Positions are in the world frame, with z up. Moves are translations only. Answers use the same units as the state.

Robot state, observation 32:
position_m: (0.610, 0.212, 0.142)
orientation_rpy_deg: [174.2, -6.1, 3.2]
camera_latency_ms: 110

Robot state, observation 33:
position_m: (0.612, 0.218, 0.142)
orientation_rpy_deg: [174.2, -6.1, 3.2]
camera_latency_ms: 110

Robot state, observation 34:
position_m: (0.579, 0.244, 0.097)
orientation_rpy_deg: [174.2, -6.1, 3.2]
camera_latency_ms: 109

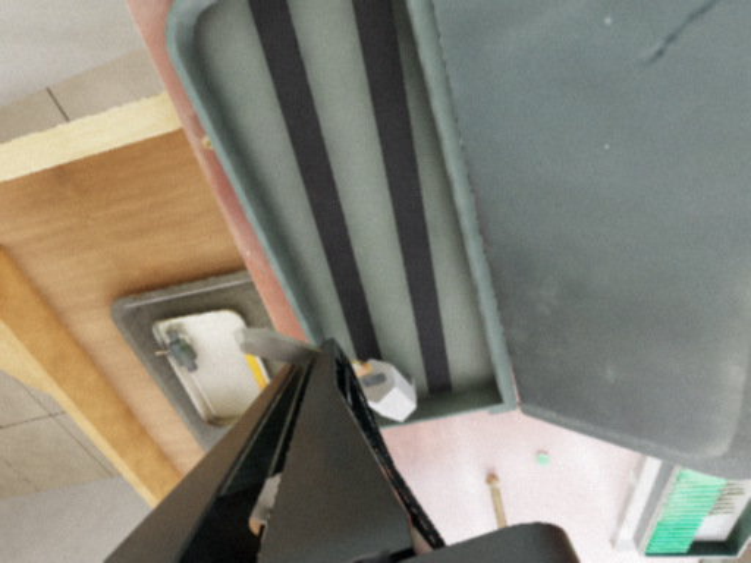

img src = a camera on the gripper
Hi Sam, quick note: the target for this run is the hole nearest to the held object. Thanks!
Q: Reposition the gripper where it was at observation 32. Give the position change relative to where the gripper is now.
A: (0.031, -0.032, 0.045)
